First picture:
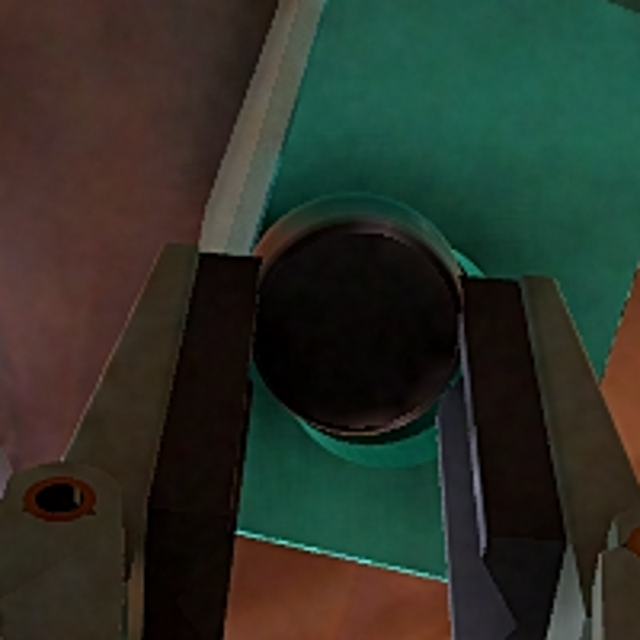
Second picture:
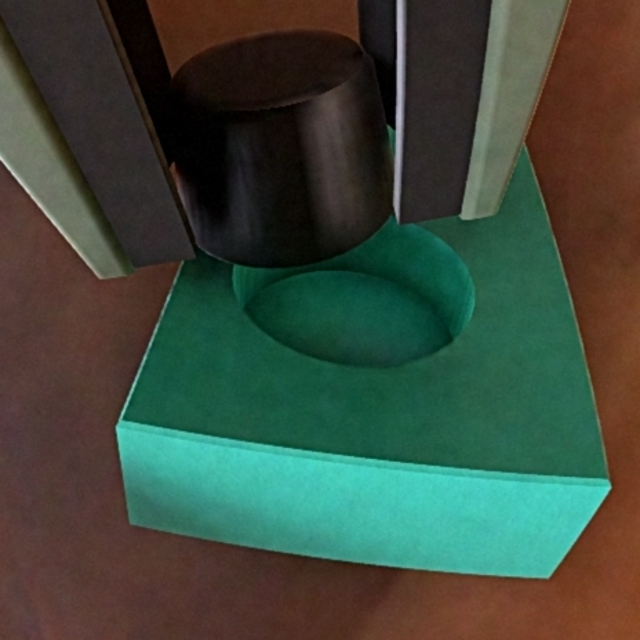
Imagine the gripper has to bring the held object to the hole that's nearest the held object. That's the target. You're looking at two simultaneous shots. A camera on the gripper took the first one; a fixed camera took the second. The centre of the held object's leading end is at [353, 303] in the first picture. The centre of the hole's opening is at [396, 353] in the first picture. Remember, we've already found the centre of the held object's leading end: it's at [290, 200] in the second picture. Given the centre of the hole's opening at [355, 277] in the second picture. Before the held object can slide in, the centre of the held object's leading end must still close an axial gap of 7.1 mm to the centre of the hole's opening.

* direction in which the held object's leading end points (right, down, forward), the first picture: [-0.05, -0.15, 0.99]
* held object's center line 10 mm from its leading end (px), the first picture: [355, 316]
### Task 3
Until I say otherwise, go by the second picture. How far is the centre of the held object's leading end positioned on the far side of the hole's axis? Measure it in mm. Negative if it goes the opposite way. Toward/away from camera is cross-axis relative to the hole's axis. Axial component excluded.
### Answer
6
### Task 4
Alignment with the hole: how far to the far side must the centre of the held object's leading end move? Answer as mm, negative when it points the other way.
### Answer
-6
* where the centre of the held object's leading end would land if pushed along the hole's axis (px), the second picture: [287, 243]
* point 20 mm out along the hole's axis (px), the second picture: [372, 141]
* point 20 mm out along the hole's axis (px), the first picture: [436, 386]
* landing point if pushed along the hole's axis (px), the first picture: [342, 294]
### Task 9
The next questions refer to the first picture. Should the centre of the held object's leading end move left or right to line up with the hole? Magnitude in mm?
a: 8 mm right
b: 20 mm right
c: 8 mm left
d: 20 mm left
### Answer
a
